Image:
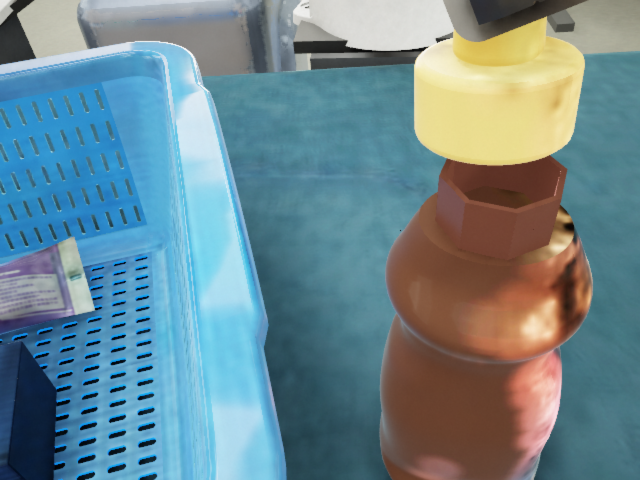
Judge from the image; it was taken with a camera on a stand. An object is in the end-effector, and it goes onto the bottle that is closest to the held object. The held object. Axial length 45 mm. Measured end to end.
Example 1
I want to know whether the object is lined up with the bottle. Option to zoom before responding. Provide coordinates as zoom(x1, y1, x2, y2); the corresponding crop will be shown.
zoom(300, 30, 590, 320)
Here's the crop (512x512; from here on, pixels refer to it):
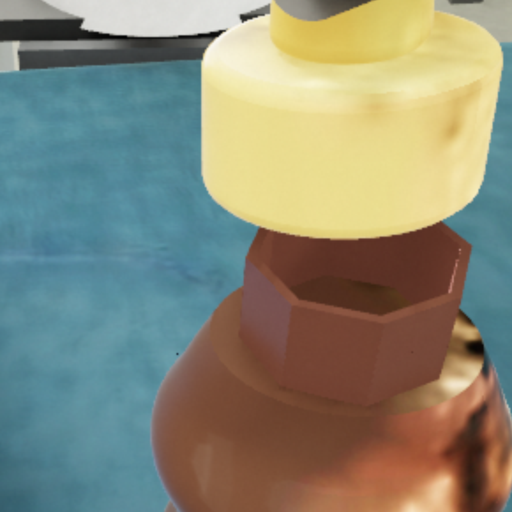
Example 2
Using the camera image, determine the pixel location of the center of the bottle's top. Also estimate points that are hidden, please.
[359, 251]
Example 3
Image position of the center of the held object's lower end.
[337, 180]
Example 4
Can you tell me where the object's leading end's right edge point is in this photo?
[480, 186]
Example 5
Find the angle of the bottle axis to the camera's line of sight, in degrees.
54
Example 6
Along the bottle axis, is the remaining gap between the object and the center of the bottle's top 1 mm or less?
No
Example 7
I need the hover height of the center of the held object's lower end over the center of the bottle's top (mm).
8
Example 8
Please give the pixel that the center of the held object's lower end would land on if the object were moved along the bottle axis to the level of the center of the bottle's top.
[329, 231]
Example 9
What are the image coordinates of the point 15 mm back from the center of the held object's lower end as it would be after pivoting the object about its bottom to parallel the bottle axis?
[352, 75]
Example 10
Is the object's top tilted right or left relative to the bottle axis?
Left
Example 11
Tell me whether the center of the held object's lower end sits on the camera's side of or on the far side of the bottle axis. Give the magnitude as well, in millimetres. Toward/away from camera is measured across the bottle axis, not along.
4 mm to the far side
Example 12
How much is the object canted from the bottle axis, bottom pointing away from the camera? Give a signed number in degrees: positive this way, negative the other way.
-7
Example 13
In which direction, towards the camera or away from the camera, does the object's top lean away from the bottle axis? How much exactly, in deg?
7° away
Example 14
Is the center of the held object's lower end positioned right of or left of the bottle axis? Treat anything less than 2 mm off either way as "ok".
Left
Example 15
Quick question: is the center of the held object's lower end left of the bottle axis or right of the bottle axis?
Left
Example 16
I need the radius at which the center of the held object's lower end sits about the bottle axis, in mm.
6
